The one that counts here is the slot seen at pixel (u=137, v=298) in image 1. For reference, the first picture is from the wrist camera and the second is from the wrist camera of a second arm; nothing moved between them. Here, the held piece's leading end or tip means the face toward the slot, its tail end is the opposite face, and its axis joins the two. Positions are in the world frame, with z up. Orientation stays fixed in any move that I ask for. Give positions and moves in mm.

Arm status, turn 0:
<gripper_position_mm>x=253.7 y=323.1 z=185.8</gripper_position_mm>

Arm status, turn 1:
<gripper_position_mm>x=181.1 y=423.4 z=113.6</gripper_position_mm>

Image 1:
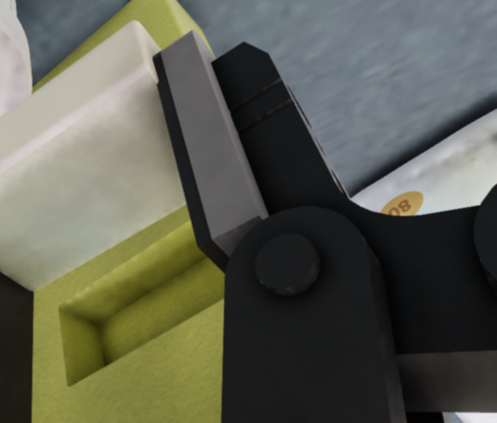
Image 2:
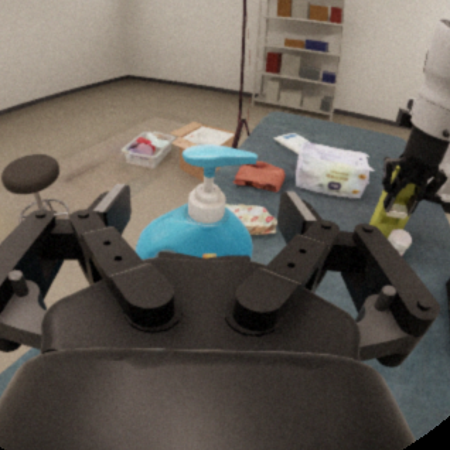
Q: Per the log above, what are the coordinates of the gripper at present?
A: x=181.1 y=423.4 z=113.6
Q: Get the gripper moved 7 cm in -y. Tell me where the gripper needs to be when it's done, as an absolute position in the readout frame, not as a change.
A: x=181.1 y=353.4 z=113.6
